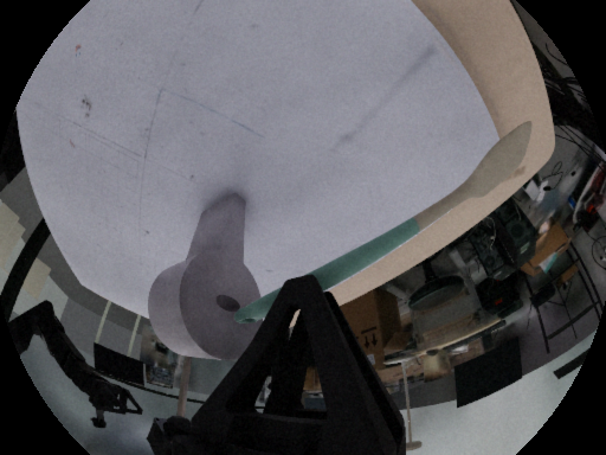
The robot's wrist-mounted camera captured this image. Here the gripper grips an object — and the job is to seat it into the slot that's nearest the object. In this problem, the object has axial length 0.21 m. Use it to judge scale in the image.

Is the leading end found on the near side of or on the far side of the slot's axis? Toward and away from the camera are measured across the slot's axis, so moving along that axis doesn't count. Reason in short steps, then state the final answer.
Leading end at (236,320), slot at (228,303)
Gap along the axis ≈ 7.1 mm
Pushed straight in, it lands at (228,321)
Its miss has a component of 3.4 px to the near side
Scale that way ≈ 1.19 px/mm
Offset = 3.4 / 1.19 = 2.9 mm
So: near side
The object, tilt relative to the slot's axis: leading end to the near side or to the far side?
near side
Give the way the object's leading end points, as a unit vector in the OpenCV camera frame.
[-0.85, 0.50, 0.18]
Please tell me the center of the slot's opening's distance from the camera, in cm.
13.5 cm
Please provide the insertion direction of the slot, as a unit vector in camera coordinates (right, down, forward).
[-0.87, 0.33, 0.36]
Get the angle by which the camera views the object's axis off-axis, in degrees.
52 degrees
